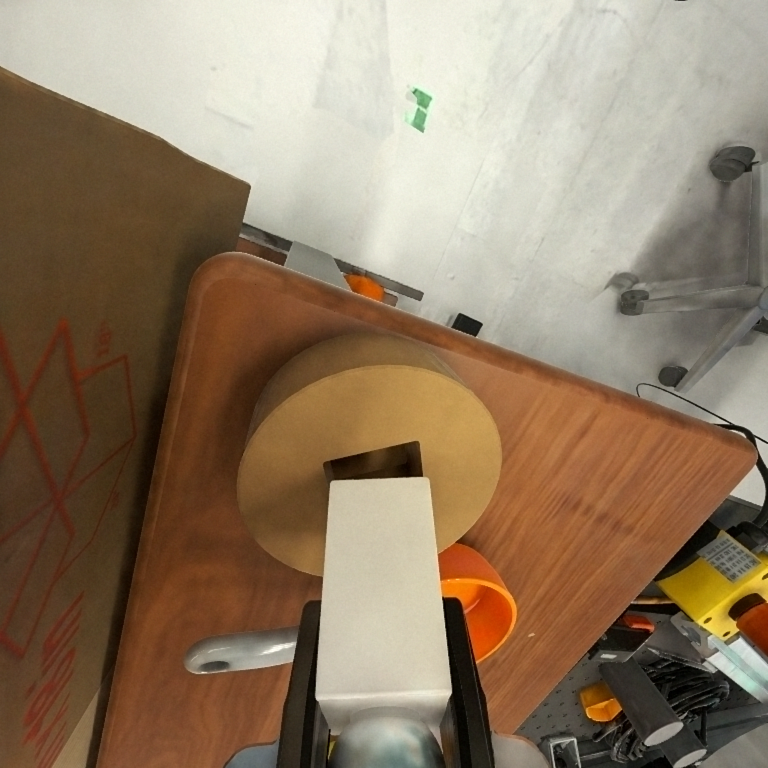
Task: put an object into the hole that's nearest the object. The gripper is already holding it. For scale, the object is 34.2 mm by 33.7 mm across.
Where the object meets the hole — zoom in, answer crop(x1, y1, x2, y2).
crop(190, 298, 660, 768)
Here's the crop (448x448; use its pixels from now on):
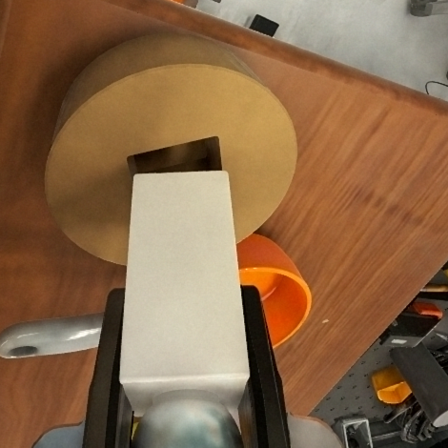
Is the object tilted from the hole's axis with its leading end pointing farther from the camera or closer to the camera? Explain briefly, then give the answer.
If it were straight, the object would be seen about 46° from end-on
It's seen about 53° from end-on
Its tail end leans 53 - 46 = 7° farther from the camera, so its leading end points closer to the camera
Answer: closer
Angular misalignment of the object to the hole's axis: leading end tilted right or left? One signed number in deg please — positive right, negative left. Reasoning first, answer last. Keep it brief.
Leading end at (182, 201)
50 mm back along its center line: (185, 363)
If it were straight, that would be at (219, 345)
The difference has a component of 38.3 px left
At about 3.91 px/mm, that's 38.3 / 3.91 = 9.8 mm
Its tail end leans asin(9.8 / 50) = 11° that way, so its leading end points right
Answer: 11
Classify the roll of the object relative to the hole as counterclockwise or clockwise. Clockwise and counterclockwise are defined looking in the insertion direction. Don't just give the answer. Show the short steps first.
Across its leading end, its midline runs from (138, 202) to (226, 199)
Matched to the hole, that would run from (139, 205) to (226, 197)
So it's rolled about 5° clockwise
Answer: clockwise
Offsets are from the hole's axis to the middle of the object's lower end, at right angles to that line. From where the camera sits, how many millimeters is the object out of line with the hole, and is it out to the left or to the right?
0.8 mm, to the left
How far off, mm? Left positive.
0.8 mm
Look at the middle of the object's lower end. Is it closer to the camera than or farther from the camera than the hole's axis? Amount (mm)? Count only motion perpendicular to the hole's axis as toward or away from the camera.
farther, 3.8 mm
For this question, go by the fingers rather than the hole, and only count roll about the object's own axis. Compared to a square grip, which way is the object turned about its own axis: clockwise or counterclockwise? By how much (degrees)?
counterclockwise, 2°
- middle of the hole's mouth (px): (179, 181)
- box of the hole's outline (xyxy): [125, 135, 225, 224]
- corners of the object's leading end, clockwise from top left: (133, 172), (227, 169), (224, 225), (143, 228)
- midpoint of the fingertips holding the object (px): (184, 301)
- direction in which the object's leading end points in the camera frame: [-0.02, -0.56, 0.83]
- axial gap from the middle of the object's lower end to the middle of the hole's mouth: 6.4 mm
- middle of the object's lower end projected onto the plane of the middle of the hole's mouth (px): (179, 189)
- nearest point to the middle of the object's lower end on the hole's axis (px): (182, 193)
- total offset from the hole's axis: 3.9 mm
